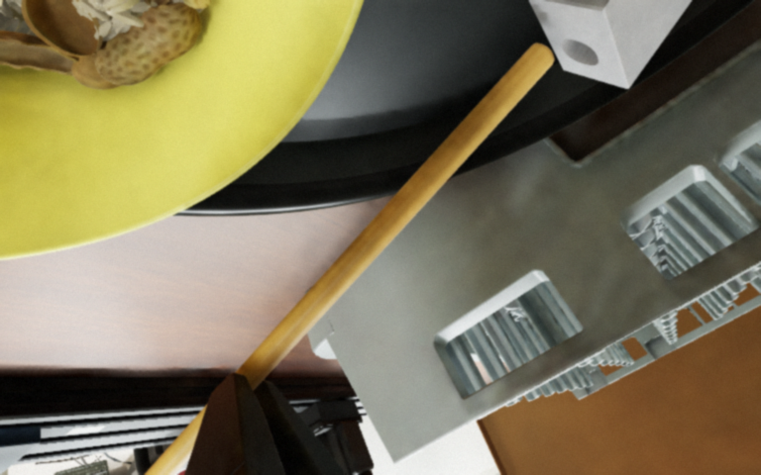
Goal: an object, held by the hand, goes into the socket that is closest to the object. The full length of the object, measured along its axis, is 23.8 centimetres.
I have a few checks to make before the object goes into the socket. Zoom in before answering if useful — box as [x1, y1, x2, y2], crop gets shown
[420, 0, 630, 210]
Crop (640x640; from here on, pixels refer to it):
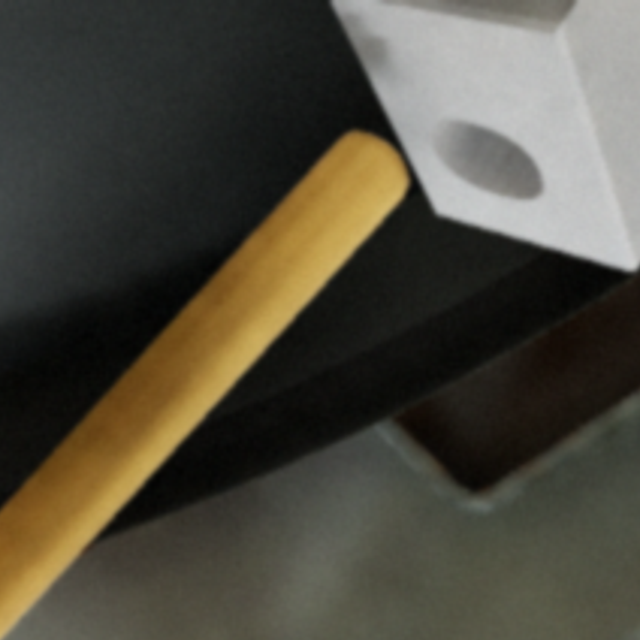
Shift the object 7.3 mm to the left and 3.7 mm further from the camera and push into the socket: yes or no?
No. That move goes the wrong way. Swing the object's tail end 8.7 deg to the right, pivoting on its leading end. Move the object 7.3 mm to the right and 3.7 mm further from the camera. Then slide it straight in.
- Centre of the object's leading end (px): (382, 155)
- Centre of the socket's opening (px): (485, 160)
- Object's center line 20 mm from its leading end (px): (216, 338)
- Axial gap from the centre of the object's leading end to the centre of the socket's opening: 5.4 mm
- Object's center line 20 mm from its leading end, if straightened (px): (243, 360)
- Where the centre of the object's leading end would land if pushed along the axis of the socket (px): (421, 98)
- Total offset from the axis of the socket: 8.2 mm
